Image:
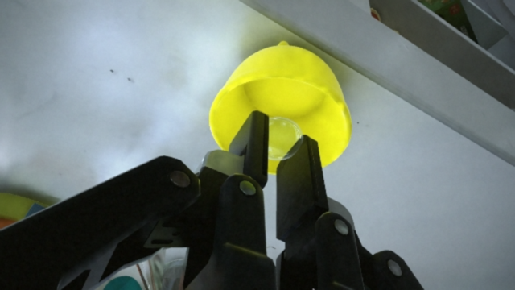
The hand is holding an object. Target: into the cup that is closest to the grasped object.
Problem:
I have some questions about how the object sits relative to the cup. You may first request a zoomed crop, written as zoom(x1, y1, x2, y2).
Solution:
zoom(130, 0, 380, 250)
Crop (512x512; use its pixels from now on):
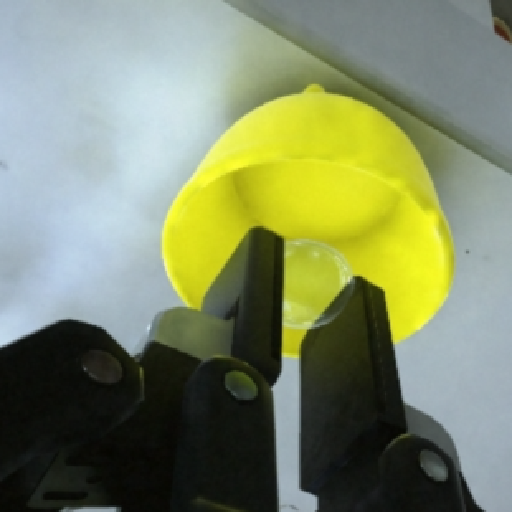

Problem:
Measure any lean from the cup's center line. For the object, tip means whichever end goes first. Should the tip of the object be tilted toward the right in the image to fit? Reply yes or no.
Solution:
yes

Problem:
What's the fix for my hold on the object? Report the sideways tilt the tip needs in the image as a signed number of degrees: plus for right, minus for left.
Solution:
5°

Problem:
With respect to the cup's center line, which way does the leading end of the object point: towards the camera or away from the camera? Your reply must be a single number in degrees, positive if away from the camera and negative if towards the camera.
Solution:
10

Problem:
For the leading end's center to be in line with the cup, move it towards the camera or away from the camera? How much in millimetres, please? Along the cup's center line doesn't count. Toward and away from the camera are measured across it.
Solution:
away, 3.5 mm

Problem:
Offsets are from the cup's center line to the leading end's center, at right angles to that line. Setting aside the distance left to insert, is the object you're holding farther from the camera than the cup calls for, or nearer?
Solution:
Nearer
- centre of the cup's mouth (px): [303, 271]
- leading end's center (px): [302, 276]
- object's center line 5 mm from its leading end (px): [302, 292]
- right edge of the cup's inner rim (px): [440, 291]
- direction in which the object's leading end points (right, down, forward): [0.04, -0.62, 0.79]
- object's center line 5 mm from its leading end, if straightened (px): [299, 295]
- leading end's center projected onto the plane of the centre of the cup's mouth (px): [304, 259]
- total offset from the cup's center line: 3.5 mm
